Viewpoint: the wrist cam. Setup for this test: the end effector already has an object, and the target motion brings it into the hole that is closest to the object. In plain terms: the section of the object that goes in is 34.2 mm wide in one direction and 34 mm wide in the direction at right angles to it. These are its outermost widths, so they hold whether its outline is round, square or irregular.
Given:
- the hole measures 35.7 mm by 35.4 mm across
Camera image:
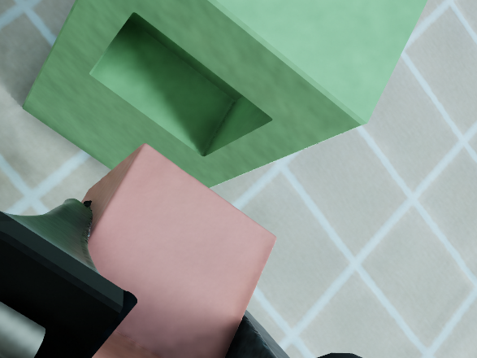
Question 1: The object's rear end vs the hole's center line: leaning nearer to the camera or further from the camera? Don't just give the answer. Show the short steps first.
If it were straight, the object would be seen about 72° from end-on
It's seen about 65° from end-on
Its rear end leans 72 - 65 = 7° nearer to the camera, so its leading end points further from the camera
So: nearer

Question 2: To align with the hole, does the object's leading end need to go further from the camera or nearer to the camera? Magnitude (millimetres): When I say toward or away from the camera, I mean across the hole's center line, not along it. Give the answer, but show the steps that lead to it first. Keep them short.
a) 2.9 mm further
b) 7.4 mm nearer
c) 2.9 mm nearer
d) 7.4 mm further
Leading end at (177, 209), hole at (173, 94)
Gap along the axis ≈ 22.0 mm
Pushed straight in, it lands at (222, 131)
Its miss has a component of 5.9 px further from the camera
Scale that way ≈ 2.01 px/mm
Offset = 5.9 / 2.01 = 2.9 mm
So: c

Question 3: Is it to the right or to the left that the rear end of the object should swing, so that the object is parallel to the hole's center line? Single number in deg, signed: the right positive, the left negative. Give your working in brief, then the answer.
Leading end at (177, 209)
30 mm back along its center line: (114, 328)
If it were straight, that would be at (109, 329)
The difference has a component of 3.2 px to the right
At about 4.88 px/mm, that's 3.2 / 4.88 = 0.7 mm
Its rear end leans asin(0.7 / 30) = 1° that way, so its leading end points to the left
So: -1

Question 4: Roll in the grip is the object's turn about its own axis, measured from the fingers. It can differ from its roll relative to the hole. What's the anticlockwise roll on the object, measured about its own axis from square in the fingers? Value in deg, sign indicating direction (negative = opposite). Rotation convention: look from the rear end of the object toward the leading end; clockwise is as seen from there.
1

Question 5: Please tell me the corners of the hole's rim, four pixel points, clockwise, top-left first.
(133, 10), (274, 119), (203, 157), (88, 73)

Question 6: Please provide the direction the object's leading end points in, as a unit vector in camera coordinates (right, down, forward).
[0.43, -0.82, 0.39]

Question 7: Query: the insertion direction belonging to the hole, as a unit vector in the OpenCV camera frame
[0.47, -0.83, 0.29]

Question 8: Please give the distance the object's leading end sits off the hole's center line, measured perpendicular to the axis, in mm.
14.1 mm
